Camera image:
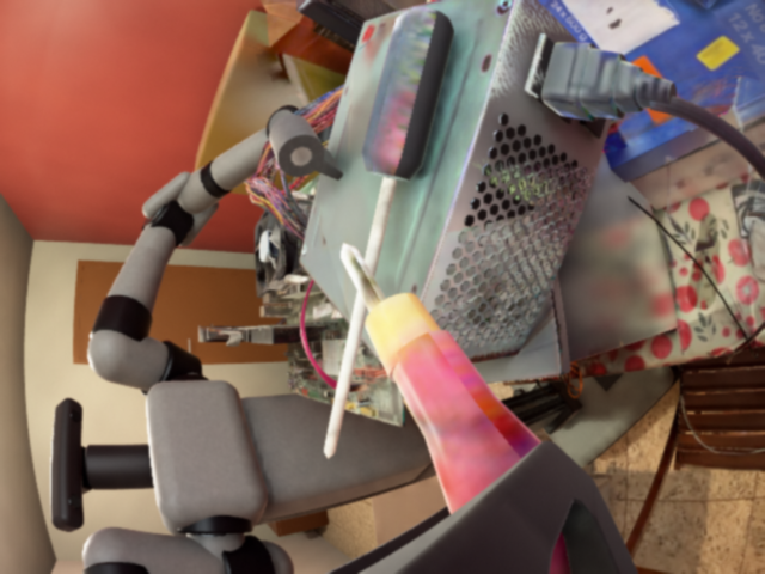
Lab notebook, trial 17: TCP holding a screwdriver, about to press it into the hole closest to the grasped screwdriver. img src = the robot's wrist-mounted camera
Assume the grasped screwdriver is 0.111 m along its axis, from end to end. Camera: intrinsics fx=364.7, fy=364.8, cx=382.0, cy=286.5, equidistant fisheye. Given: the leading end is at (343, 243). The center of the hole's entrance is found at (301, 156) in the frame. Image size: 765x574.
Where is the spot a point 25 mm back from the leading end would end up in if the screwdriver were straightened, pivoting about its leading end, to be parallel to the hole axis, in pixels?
(373, 304)
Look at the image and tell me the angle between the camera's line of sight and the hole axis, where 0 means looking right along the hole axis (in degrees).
30°
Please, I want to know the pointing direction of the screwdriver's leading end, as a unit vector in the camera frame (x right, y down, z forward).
[-0.42, -0.70, 0.58]
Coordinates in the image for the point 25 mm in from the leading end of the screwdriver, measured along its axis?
(376, 303)
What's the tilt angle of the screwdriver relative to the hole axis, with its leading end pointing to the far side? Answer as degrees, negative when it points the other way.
-1
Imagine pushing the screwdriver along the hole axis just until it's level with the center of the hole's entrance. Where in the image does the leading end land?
(295, 145)
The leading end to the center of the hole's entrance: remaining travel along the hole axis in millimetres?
69.7 mm
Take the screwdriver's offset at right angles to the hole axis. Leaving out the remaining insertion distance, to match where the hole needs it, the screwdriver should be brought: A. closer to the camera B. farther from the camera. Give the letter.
B
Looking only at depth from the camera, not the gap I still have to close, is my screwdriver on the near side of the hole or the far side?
It's on the near side.
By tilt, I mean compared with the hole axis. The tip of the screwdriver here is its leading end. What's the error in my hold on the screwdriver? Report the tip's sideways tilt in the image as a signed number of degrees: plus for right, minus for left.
-2°
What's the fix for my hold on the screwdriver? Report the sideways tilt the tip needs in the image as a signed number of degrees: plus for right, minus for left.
2°
